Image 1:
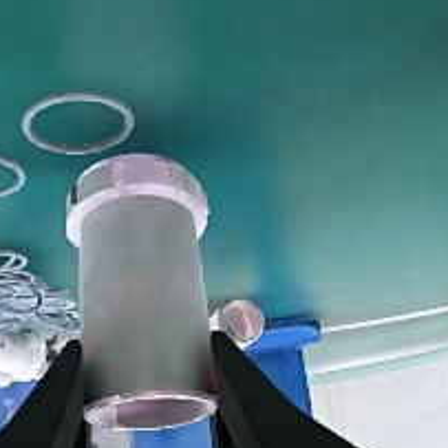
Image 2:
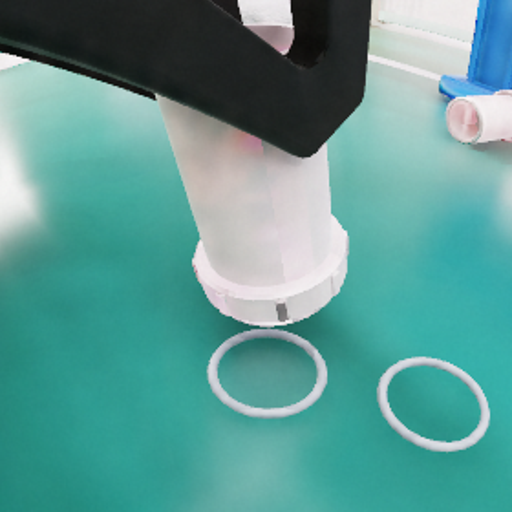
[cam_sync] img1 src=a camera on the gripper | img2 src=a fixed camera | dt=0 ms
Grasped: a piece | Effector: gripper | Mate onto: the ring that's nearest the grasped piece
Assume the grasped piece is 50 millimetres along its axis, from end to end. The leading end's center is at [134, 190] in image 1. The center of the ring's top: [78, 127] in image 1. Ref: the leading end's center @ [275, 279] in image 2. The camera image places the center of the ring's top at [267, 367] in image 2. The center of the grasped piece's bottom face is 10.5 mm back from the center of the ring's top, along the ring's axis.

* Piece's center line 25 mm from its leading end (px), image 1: [141, 290]
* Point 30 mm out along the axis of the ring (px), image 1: [82, 263]
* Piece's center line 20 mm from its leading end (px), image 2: [261, 202]
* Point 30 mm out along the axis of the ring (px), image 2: [273, 238]
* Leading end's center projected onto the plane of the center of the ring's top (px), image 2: [273, 317]
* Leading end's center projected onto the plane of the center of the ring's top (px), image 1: [130, 149]
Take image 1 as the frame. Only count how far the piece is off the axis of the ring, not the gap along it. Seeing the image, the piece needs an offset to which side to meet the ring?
The left
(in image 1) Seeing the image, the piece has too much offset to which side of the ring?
The right
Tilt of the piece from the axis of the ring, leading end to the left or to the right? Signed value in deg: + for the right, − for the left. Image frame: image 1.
1
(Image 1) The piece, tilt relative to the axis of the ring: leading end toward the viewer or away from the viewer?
Away
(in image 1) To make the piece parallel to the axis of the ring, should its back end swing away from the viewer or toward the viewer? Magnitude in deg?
Away, 13°
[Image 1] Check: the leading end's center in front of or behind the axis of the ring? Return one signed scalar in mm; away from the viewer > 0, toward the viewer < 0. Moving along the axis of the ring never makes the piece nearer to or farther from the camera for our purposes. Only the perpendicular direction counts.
10.8
